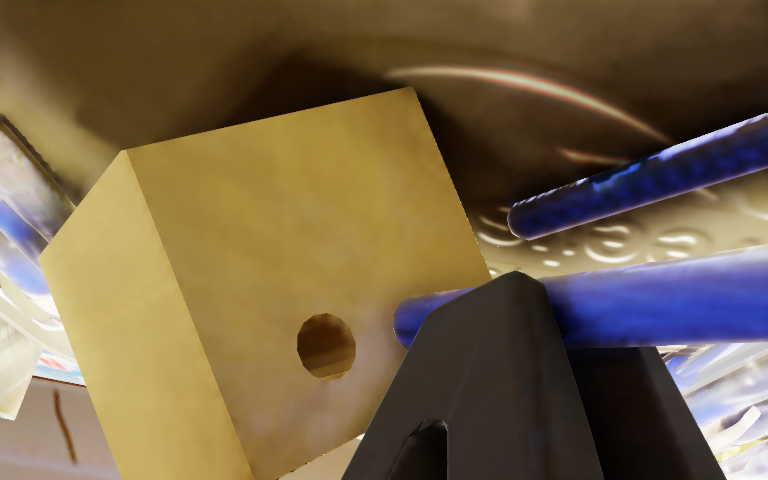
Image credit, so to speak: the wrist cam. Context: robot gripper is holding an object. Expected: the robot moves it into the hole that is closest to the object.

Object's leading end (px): [409, 324]
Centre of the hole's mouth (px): [327, 346]
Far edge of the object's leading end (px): [430, 317]
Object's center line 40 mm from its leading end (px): [657, 301]
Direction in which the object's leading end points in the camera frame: [-0.48, 0.13, 0.87]
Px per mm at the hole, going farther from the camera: 7.2

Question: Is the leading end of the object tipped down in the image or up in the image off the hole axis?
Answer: Up

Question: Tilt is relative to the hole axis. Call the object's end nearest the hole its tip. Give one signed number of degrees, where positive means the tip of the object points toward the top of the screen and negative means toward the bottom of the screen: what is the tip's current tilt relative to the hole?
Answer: 7

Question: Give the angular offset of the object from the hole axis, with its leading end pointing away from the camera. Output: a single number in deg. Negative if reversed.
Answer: +6

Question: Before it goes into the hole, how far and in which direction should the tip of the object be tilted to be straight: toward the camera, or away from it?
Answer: 6° toward the camera

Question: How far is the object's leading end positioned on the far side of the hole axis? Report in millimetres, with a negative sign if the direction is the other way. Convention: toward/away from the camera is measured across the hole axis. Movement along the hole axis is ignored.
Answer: +9.9

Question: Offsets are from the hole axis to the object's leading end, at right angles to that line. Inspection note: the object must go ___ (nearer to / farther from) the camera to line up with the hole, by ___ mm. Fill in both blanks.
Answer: Nearer to, 9.9 mm
